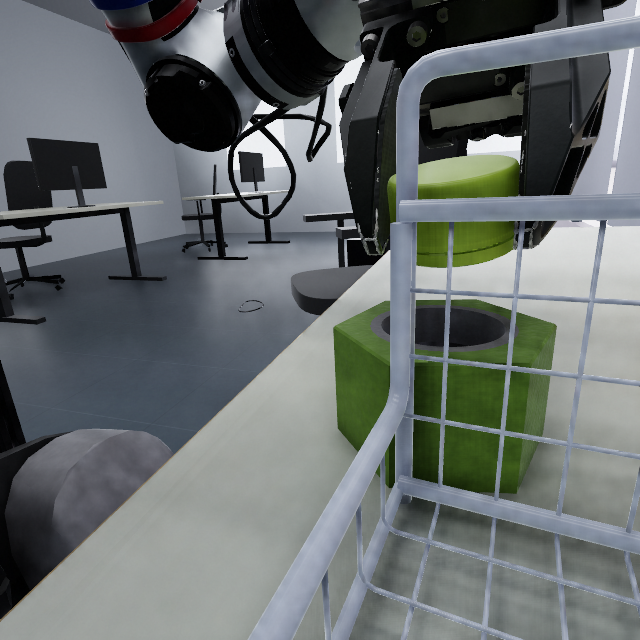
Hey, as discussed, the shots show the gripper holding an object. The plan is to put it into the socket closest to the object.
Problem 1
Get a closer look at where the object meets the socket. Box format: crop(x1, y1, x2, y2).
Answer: crop(300, 80, 610, 390)
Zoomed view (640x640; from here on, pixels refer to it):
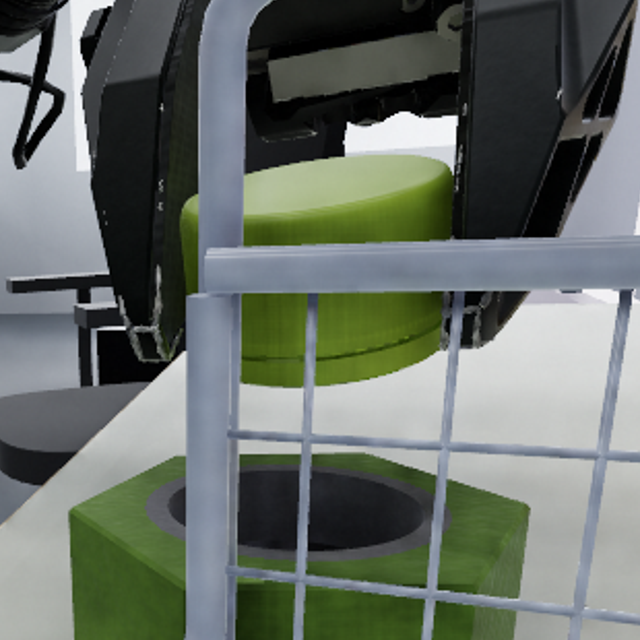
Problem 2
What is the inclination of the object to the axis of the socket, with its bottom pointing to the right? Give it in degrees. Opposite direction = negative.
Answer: 5
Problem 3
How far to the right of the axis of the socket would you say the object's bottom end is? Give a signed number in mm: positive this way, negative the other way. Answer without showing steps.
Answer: 2.3
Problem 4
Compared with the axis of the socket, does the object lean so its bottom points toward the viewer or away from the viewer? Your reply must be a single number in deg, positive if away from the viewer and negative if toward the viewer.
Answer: 12
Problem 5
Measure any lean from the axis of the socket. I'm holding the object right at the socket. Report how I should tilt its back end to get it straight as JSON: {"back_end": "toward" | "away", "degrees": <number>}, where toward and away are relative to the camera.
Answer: {"back_end": "away", "degrees": 12}
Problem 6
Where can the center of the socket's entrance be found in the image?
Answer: [291, 505]
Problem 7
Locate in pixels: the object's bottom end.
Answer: [317, 340]
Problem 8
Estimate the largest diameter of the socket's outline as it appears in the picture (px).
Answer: 257 px
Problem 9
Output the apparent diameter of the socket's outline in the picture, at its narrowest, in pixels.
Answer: 80 px
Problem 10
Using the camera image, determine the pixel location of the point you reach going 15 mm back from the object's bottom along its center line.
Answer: [311, 212]
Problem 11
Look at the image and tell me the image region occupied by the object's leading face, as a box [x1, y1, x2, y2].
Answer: [193, 299, 453, 390]
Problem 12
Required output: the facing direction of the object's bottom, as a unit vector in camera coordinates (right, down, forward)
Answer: [0.19, 0.87, 0.46]
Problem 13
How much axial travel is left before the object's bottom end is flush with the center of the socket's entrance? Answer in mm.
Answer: 21.3 mm
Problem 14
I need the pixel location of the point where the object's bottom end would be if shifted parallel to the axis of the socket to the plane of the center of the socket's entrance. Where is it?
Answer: [310, 509]
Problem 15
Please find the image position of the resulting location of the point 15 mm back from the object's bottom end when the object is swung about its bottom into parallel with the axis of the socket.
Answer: [324, 207]
